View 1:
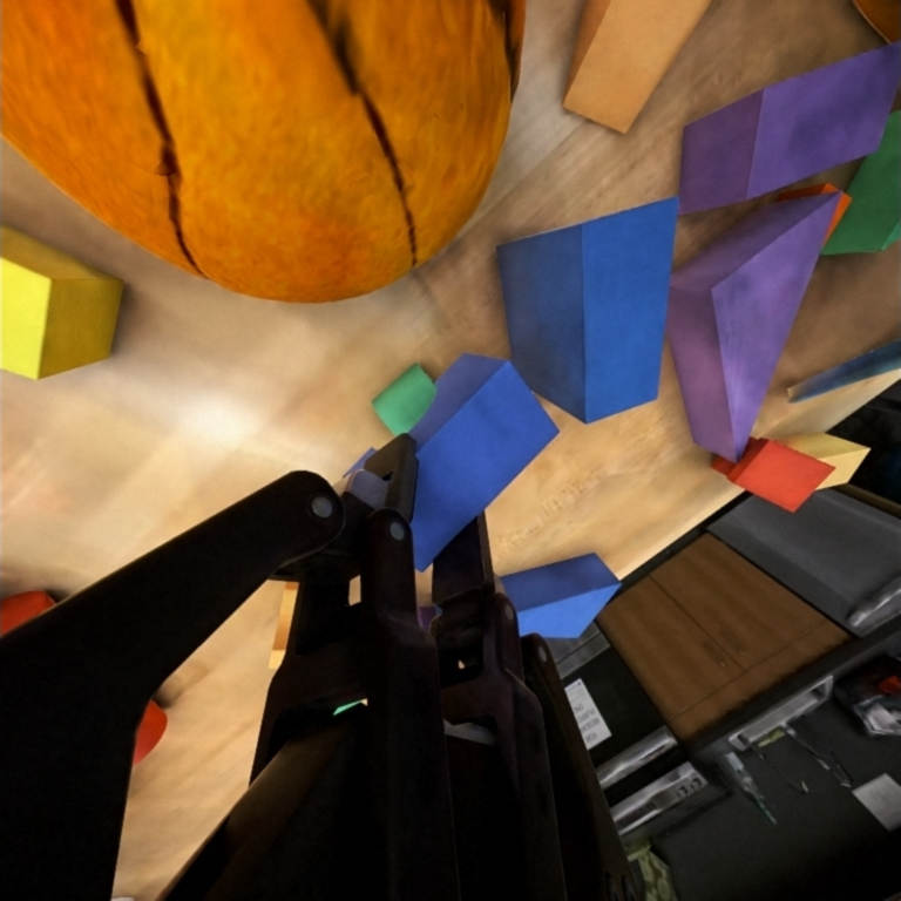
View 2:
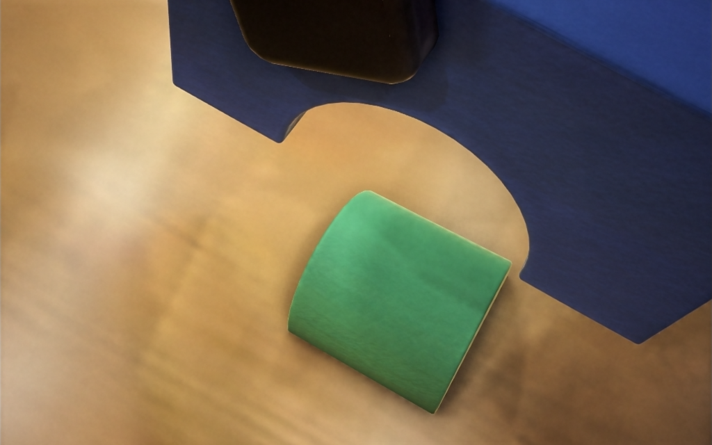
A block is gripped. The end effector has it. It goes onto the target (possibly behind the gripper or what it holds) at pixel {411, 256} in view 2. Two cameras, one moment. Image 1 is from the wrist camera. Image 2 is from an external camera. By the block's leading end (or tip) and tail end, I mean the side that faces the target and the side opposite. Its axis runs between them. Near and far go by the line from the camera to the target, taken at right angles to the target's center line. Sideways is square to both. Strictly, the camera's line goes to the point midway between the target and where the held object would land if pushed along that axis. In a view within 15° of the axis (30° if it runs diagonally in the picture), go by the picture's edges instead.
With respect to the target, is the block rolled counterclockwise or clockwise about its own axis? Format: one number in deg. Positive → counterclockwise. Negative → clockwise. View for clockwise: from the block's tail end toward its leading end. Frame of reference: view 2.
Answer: +2
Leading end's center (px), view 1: [430, 441]
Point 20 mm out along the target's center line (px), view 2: [424, 199]
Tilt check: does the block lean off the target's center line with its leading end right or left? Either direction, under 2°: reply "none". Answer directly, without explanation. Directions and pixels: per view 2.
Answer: Left
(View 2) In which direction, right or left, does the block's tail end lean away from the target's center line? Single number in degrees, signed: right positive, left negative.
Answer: +9
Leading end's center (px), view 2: [447, 127]
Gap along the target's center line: 38 mm
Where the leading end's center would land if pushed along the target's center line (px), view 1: [417, 412]
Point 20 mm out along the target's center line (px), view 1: [424, 429]
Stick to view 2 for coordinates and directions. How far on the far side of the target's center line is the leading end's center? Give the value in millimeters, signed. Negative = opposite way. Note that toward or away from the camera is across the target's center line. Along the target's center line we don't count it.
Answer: +2
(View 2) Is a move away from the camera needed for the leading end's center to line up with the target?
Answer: No
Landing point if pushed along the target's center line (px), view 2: [418, 251]
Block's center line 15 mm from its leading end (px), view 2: [481, 59]
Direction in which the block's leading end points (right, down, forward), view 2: [-0.19, 0.49, 0.85]
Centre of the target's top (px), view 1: [418, 414]
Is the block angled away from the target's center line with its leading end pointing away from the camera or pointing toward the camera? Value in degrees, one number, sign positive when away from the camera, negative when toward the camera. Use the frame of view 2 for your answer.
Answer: +1
